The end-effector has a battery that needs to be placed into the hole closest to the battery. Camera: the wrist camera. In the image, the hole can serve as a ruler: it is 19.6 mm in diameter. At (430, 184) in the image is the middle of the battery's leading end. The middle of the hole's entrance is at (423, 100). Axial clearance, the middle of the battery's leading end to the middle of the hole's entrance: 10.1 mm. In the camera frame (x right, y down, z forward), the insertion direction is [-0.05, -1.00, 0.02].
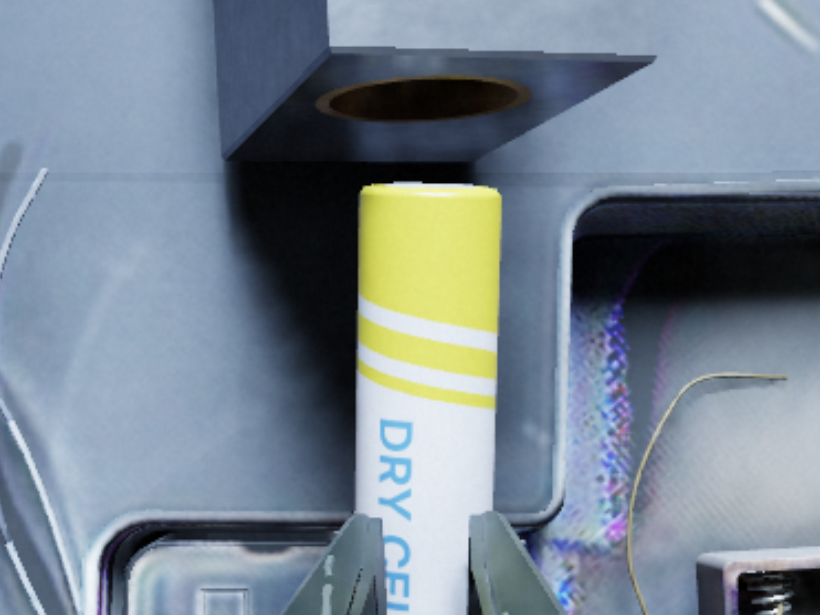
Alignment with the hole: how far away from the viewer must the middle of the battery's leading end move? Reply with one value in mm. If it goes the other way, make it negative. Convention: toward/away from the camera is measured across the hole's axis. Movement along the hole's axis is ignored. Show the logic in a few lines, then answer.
Leading end at (430, 184), hole at (423, 100)
Gap along the axis ≈ 10.1 mm
Pushed straight in, it lands at (425, 82)
Its miss has a component of 18.1 px toward the viewer
Scale that way ≈ 2.16 px/mm
Offset = 18.1 / 2.16 = 8.4 mm
Answer: 8.4
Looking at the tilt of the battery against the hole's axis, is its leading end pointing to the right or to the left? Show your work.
Leading end at (430, 184)
30 mm back along its center line: (424, 483)
If it were straight, that would be at (447, 489)
The difference has a component of 22.8 px to the left
At about 10.02 px/mm, that's 22.8 / 10.02 = 2.3 mm
Its back end leans asin(2.3 / 30) = 4° that way, so its leading end points to the right
Answer: Right
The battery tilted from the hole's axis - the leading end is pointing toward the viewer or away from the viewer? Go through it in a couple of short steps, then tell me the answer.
If it were straight, the battery would be seen about 81° from end-on
It's seen about 92° from end-on
Its back end leans 92 - 81 = 11° away from the viewer, so its leading end points toward the viewer
Answer: Toward
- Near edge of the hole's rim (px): (422, 79)
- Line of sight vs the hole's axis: 78 deg
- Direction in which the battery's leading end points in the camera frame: [0.03, -0.99, -0.17]
